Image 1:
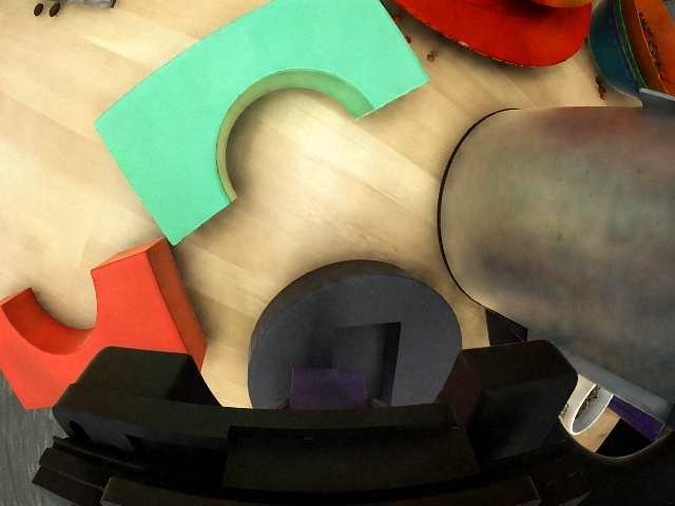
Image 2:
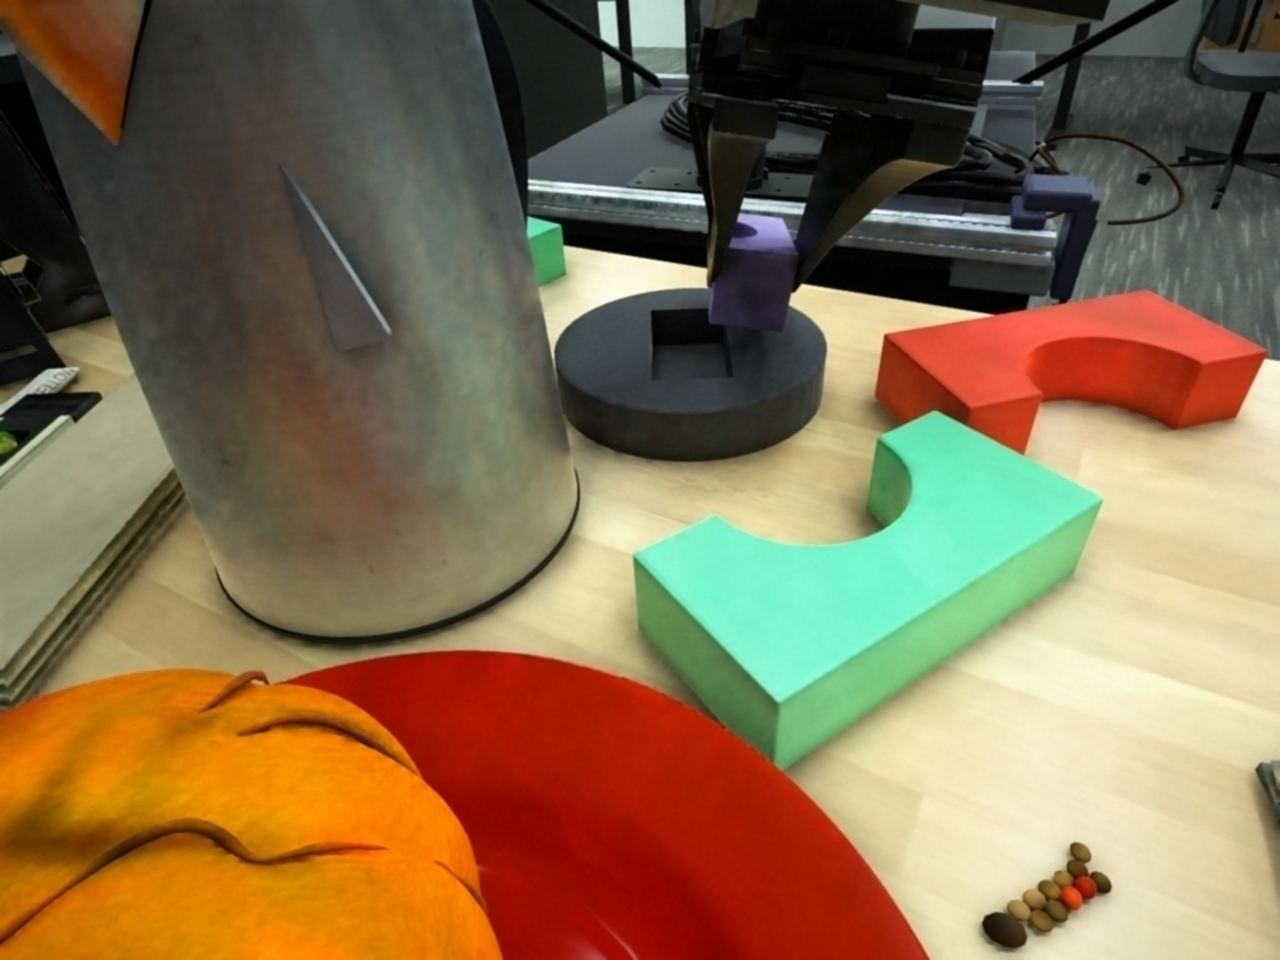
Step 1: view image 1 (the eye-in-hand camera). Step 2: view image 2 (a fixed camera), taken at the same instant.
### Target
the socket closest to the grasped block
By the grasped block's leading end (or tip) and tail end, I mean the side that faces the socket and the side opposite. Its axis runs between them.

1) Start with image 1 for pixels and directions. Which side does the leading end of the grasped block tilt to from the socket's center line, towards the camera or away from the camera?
towards
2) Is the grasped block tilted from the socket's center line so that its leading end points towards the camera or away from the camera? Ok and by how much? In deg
towards, 2°
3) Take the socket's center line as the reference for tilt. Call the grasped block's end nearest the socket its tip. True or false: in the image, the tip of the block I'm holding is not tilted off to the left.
True
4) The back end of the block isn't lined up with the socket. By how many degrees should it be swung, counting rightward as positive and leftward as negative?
+10°
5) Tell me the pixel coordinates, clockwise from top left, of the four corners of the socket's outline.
(333,327), (401,321), (387,421), (330,430)
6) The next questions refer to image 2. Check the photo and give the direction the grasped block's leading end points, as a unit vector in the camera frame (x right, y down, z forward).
[-0.10, 0.85, 0.52]
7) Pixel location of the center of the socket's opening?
(688,340)
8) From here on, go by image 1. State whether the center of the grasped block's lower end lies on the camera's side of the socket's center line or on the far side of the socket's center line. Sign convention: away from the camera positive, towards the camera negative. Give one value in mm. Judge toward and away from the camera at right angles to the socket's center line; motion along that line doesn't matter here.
2.4
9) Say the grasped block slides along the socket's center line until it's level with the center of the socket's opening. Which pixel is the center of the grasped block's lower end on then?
(319,400)
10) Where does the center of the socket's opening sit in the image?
(364,381)
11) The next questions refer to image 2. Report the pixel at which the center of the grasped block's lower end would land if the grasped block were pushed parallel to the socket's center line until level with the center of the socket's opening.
(740,328)
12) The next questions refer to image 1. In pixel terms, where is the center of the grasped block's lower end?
(323,416)
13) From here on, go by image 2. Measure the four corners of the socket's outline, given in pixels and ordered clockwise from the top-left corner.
(650,310), (723,307), (733,377), (648,380)
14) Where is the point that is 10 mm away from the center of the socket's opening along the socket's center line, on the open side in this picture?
(688,323)
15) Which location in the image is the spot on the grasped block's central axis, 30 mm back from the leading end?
(751,245)
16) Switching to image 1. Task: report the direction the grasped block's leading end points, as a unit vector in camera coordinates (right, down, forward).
[-0.07, -0.33, 0.94]
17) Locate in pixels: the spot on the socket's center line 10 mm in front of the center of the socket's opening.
(368,390)
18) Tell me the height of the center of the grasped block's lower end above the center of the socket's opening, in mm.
14.6 mm
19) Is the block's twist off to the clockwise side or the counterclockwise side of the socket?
clockwise
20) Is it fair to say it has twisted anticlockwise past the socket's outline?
No
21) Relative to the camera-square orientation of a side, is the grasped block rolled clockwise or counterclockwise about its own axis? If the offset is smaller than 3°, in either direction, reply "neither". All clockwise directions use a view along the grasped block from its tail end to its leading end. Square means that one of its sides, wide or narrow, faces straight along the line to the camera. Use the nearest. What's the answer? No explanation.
clockwise
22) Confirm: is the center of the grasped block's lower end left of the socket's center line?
yes
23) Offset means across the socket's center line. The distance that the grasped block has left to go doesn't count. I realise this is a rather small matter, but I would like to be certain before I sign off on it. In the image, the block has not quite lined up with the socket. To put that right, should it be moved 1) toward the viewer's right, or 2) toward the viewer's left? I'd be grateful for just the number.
1
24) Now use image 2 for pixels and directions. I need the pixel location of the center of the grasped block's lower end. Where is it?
(741,303)
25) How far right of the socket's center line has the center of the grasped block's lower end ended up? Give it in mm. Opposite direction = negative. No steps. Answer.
27.3
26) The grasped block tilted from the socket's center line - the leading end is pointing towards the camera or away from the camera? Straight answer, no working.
towards
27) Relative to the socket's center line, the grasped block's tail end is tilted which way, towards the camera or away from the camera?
away
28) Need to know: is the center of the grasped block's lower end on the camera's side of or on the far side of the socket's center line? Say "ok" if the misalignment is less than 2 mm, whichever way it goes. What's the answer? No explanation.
far side
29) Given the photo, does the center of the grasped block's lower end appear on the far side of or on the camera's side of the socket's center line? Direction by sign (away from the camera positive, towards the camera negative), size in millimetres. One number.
13.6
